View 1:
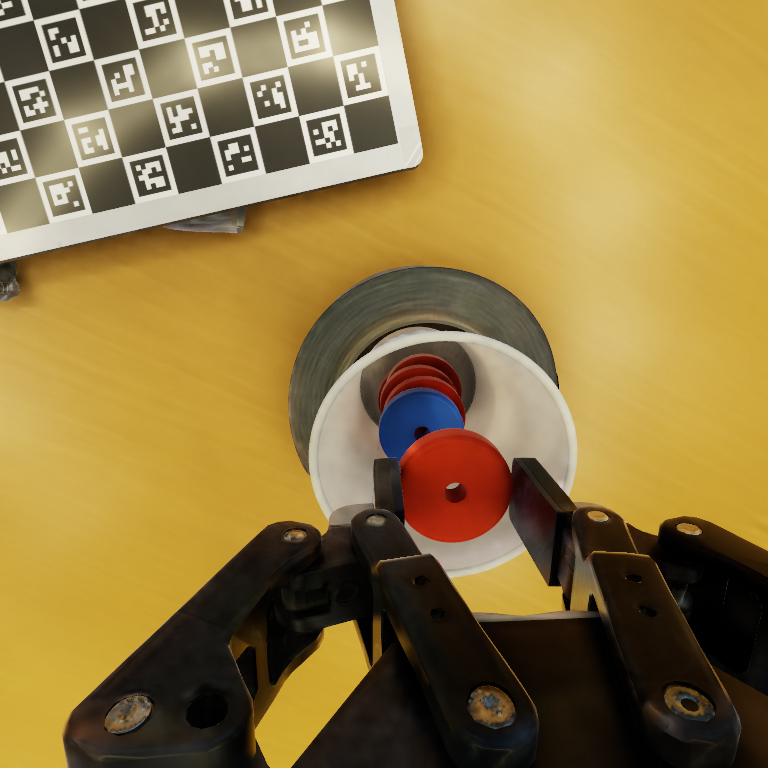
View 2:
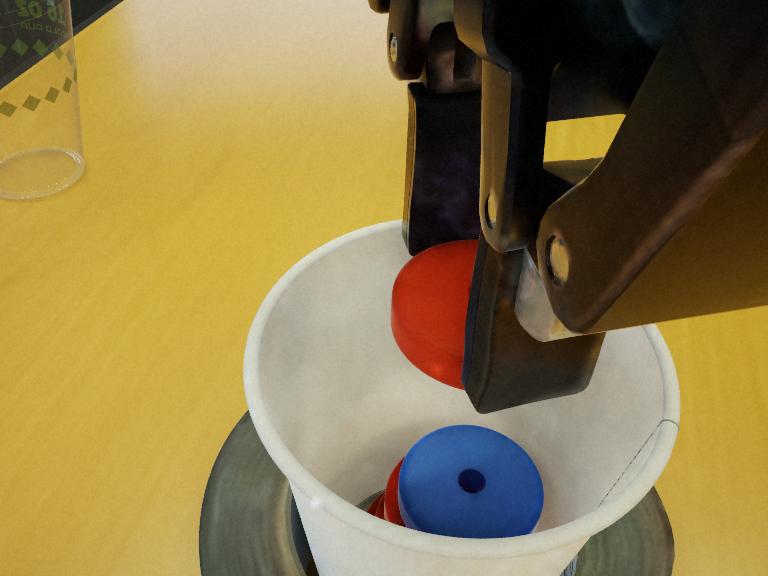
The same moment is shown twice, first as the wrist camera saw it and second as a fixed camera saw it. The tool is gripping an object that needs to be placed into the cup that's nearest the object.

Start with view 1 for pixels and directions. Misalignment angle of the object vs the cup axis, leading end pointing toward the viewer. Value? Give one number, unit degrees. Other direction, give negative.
1
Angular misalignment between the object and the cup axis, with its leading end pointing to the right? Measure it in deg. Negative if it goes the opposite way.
-1
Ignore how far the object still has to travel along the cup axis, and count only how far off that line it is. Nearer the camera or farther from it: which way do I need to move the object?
Nearer the camera.
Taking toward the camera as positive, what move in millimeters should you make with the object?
5 mm
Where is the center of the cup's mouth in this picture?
(443, 464)
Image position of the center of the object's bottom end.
(450, 479)
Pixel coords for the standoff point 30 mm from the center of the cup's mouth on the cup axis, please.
(458, 508)
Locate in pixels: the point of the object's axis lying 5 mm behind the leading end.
(452, 485)
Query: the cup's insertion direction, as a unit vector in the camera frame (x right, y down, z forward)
[-0.03, -0.25, 0.97]
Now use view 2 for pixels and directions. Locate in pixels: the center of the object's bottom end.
(479, 328)
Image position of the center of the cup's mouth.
(461, 346)
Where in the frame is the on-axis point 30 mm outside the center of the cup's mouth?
(479, 232)
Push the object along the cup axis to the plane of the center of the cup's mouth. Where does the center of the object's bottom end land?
(477, 336)
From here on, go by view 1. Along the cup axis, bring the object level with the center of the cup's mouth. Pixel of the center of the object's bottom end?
(449, 475)
